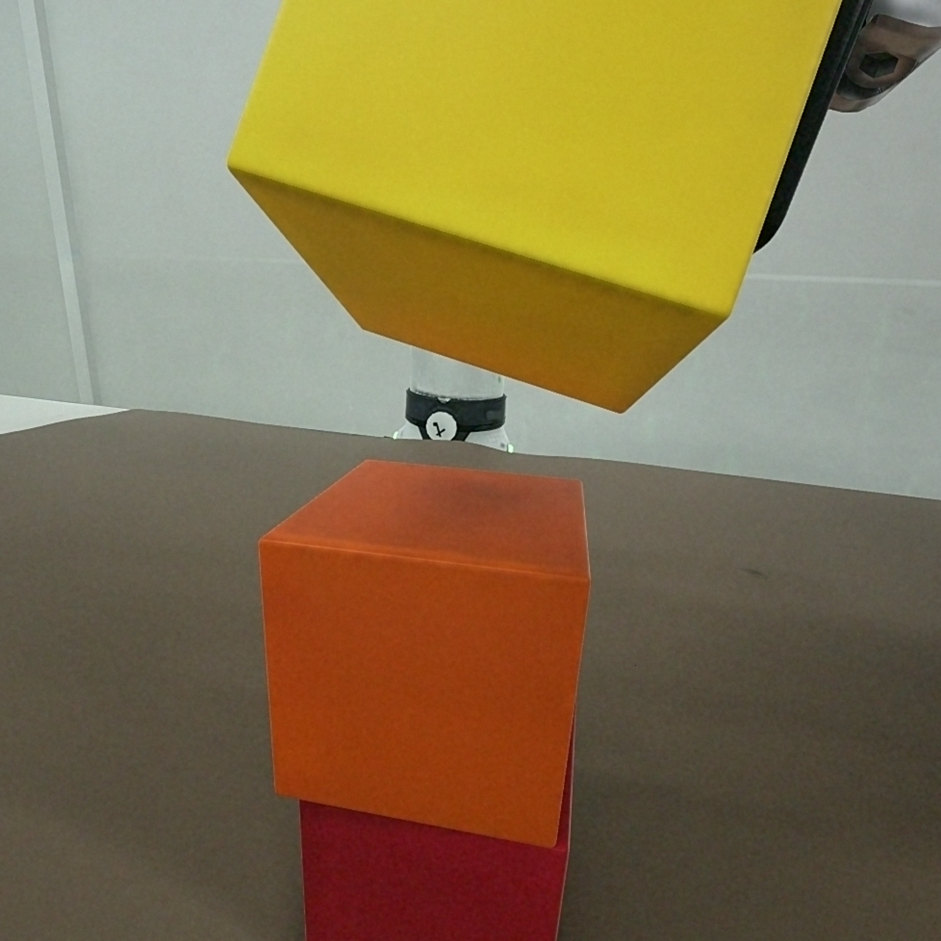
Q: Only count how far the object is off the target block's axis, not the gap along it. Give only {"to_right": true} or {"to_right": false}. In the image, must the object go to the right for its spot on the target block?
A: {"to_right": false}
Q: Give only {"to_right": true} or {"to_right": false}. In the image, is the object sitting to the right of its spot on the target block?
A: {"to_right": true}
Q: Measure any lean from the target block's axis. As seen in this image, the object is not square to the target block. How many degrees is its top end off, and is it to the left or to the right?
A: 16 degrees, to the right
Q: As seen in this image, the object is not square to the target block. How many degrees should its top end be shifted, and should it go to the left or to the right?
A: 16 degrees, to the left
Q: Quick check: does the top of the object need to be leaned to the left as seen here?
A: Yes.
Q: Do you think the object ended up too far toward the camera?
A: Yes
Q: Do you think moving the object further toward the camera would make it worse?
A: Yes
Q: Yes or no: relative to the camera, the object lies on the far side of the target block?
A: No
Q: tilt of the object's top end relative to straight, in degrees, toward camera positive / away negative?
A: -18°
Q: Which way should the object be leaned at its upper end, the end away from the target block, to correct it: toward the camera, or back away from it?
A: Toward the camera
